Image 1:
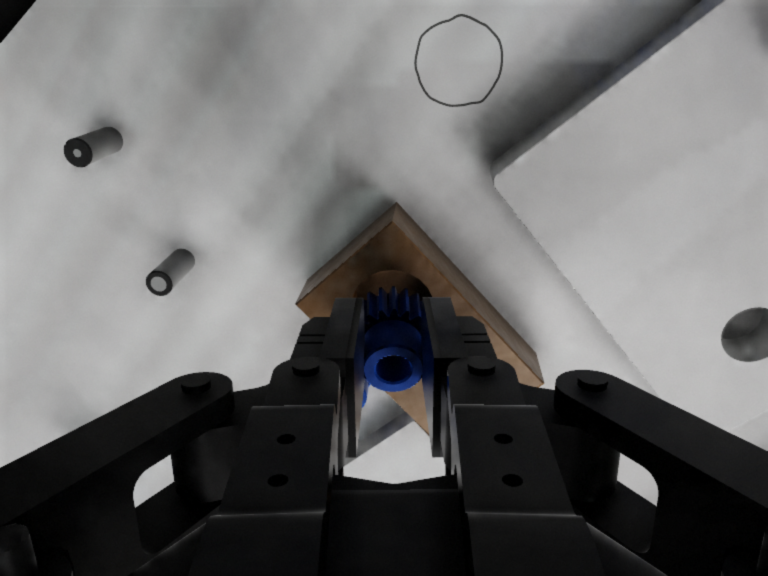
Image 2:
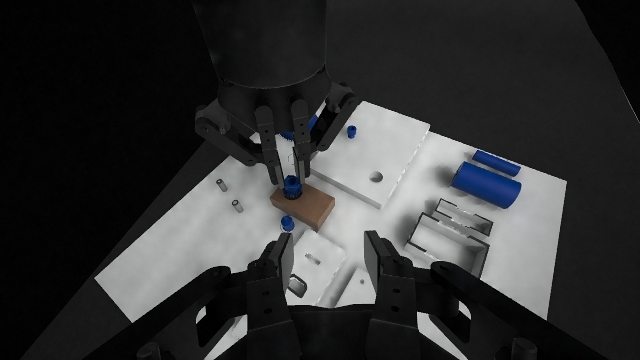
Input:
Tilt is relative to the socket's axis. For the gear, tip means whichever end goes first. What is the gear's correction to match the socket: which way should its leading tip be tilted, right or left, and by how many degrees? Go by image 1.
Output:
Right, 6.3 degrees
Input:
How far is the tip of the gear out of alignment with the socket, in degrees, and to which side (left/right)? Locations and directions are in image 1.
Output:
6.3 degrees, left
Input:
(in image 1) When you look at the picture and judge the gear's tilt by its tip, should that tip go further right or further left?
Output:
The tip should go further right.
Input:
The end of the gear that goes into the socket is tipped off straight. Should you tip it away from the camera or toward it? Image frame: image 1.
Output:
away
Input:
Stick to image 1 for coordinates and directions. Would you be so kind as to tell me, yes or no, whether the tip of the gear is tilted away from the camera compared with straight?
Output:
No
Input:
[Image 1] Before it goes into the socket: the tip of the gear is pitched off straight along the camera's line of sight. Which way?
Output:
Toward the lens
